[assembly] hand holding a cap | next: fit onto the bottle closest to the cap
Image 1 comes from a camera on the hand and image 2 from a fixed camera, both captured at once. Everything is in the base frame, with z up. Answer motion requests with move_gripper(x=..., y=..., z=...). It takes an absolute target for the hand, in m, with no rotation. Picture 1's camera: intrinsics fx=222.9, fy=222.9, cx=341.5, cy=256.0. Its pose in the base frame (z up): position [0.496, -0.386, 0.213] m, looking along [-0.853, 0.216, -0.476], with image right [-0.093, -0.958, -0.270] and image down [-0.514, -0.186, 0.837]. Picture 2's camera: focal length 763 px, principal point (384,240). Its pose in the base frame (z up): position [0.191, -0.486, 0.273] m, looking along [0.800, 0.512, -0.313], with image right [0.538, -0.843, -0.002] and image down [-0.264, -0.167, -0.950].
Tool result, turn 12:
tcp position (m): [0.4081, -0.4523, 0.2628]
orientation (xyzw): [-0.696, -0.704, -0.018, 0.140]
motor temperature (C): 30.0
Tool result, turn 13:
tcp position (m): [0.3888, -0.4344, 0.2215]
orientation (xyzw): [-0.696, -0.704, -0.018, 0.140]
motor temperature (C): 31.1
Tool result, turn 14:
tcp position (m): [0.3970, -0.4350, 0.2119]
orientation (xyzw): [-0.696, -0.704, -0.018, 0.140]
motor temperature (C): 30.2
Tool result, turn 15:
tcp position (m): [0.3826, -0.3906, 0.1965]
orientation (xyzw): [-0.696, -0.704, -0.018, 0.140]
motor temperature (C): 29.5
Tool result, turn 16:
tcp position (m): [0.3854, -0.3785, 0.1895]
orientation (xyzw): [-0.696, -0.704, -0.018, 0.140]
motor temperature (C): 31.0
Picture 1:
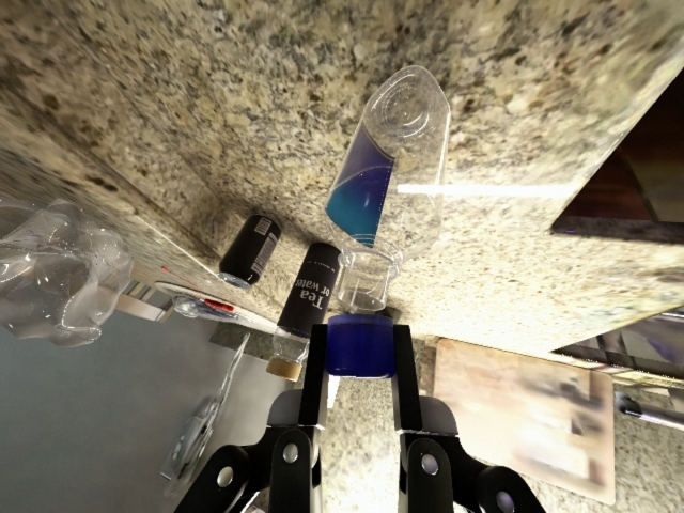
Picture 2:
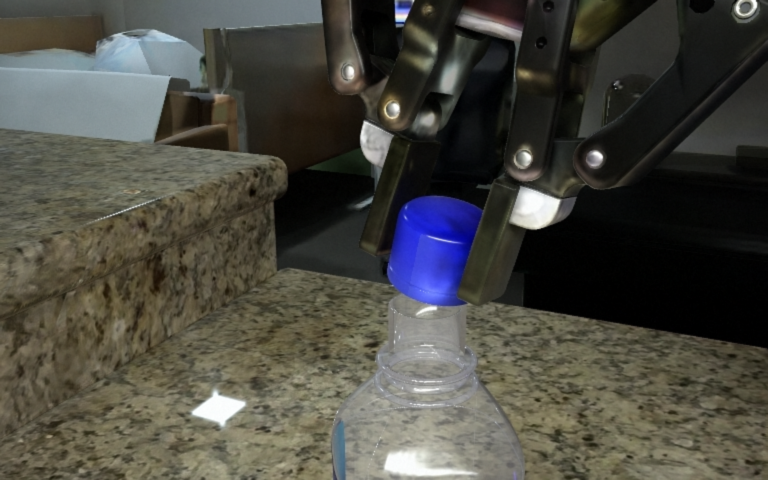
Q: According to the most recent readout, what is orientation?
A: [-0.696, -0.704, -0.018, 0.140]
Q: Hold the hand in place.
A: move_gripper(x=0.3854, y=-0.3785, z=0.1895)
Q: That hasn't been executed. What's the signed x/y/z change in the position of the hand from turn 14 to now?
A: [-0.0116, 0.0565, -0.0224]
